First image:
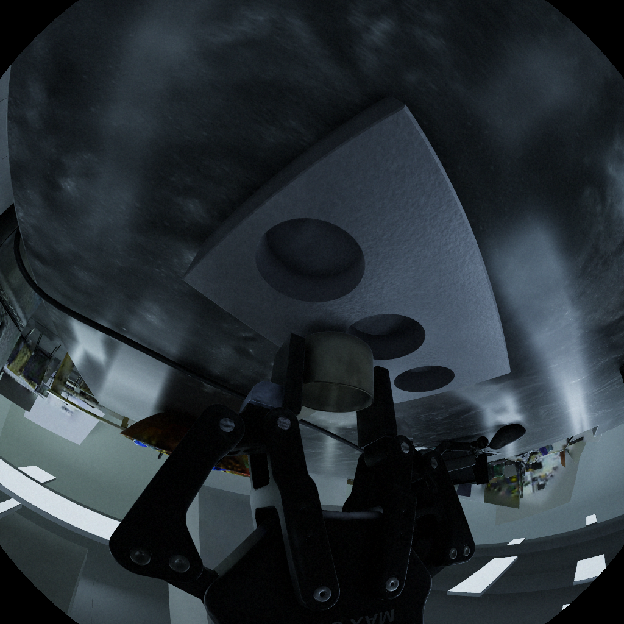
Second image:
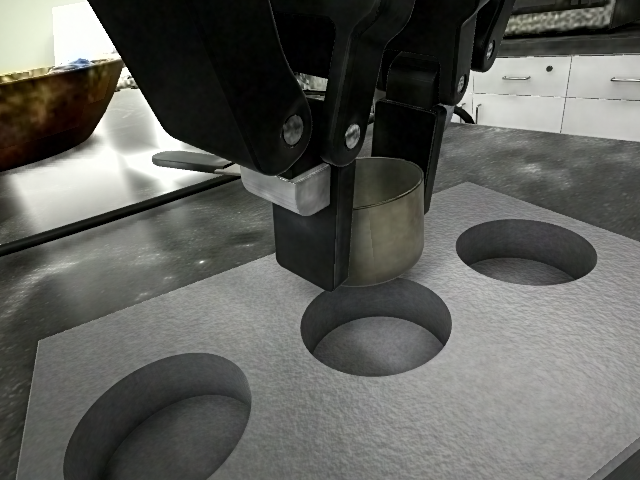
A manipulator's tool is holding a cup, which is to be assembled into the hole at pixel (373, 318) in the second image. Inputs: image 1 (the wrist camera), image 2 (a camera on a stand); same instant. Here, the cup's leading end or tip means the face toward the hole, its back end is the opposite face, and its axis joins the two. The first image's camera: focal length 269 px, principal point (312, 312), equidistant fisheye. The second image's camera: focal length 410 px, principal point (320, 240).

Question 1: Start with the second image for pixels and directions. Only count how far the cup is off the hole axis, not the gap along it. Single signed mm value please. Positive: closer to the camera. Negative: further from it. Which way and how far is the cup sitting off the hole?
-26
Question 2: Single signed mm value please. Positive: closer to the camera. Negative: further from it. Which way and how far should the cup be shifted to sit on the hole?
26
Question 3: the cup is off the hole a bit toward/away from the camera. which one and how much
away, 26 mm
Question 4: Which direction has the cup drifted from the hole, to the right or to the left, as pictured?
It has drifted to the left.
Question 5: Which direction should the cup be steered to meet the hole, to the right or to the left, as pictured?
It should be steered to the right.
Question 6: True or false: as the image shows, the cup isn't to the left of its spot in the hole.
False
